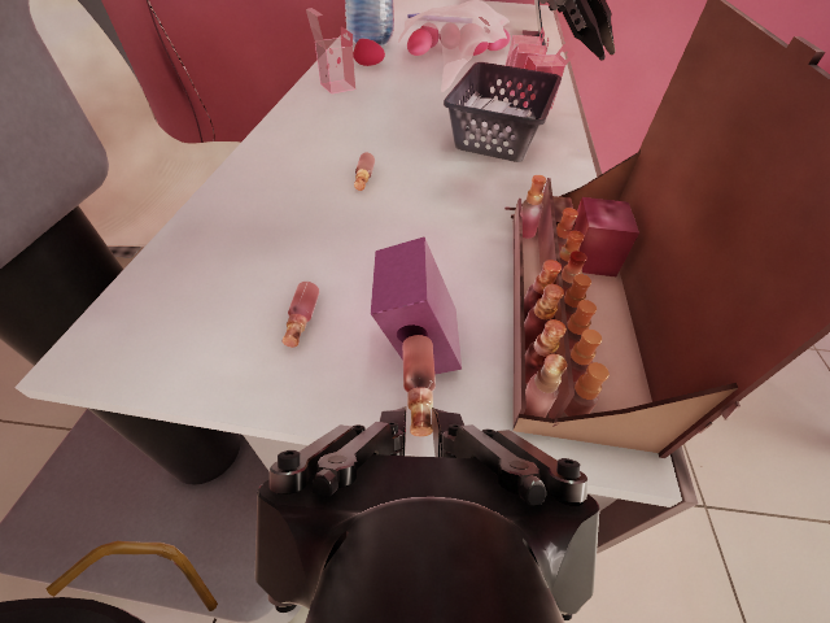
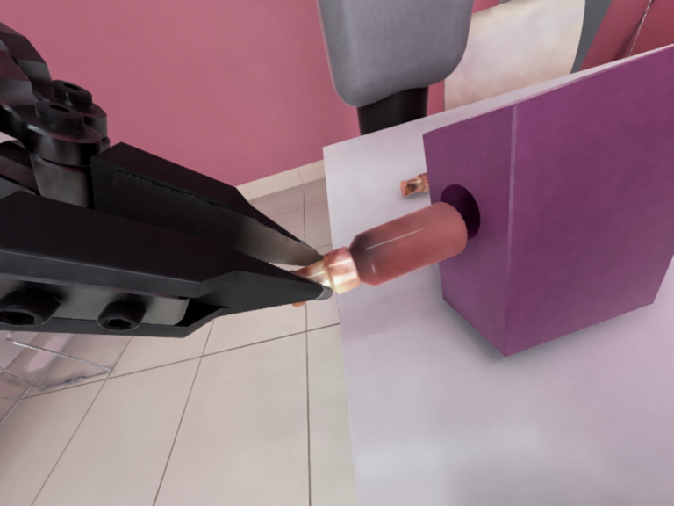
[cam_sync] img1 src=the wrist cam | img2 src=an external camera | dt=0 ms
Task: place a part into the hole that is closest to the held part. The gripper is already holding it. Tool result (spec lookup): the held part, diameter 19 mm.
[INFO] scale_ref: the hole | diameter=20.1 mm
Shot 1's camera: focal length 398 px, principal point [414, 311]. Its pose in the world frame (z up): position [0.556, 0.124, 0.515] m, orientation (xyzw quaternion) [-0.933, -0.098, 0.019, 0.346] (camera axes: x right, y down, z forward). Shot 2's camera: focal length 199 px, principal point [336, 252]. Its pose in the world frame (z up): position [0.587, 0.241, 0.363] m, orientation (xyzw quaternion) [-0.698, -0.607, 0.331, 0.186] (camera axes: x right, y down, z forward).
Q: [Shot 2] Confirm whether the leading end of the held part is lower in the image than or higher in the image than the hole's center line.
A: lower

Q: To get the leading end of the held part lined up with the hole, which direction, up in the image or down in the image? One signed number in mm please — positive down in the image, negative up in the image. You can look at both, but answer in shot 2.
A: -4

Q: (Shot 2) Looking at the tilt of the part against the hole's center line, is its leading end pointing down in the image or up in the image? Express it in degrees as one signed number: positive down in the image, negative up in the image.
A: -1
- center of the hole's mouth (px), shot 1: [412, 334]
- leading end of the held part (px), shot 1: [417, 342]
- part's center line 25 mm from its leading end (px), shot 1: [419, 377]
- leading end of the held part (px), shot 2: [449, 226]
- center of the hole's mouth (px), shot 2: [457, 213]
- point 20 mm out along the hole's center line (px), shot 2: [403, 232]
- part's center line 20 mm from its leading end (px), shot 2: [395, 248]
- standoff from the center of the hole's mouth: 5 mm
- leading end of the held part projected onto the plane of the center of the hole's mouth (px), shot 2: [463, 221]
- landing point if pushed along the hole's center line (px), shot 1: [417, 336]
